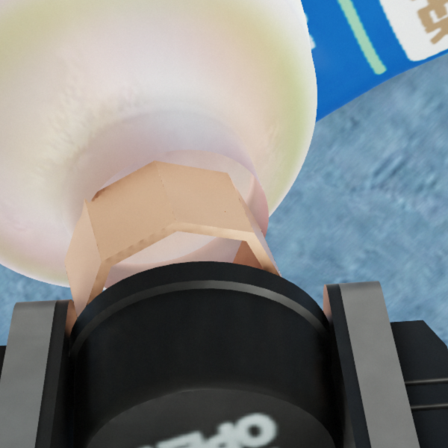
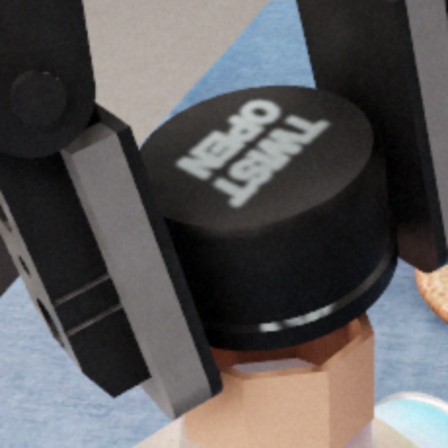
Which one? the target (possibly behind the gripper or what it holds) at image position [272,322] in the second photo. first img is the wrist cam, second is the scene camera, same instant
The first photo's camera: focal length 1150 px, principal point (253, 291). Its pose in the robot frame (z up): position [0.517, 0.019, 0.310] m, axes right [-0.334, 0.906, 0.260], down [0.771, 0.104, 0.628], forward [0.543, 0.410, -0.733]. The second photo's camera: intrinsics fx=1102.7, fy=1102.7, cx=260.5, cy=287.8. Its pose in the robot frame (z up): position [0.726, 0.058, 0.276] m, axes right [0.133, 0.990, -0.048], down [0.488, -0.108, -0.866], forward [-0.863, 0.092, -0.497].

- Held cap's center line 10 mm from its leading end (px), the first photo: (204, 418)
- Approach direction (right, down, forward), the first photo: [-0.26, -0.63, 0.73]
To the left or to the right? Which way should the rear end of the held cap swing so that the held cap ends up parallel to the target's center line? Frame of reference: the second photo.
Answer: Right
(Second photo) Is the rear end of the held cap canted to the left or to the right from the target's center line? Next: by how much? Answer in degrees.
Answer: Left, 7.2 deg
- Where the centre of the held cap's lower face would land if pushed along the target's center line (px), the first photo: (185, 305)
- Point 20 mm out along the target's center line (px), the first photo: (220, 414)
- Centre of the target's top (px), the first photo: (184, 305)
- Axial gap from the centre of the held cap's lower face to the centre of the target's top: 9 mm
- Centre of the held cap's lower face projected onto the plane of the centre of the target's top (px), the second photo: (273, 322)
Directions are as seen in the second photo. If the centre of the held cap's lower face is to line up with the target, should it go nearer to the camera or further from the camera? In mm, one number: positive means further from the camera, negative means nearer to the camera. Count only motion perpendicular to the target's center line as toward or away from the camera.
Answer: 0
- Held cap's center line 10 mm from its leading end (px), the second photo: (257, 199)
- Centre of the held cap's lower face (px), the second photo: (270, 261)
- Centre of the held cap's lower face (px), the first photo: (201, 353)
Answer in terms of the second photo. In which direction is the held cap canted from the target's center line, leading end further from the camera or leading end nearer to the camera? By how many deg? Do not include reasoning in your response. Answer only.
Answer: Further, 11.0 deg
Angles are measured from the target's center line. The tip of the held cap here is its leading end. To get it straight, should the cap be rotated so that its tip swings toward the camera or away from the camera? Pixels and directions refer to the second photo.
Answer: Toward the camera
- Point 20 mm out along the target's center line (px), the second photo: (265, 185)
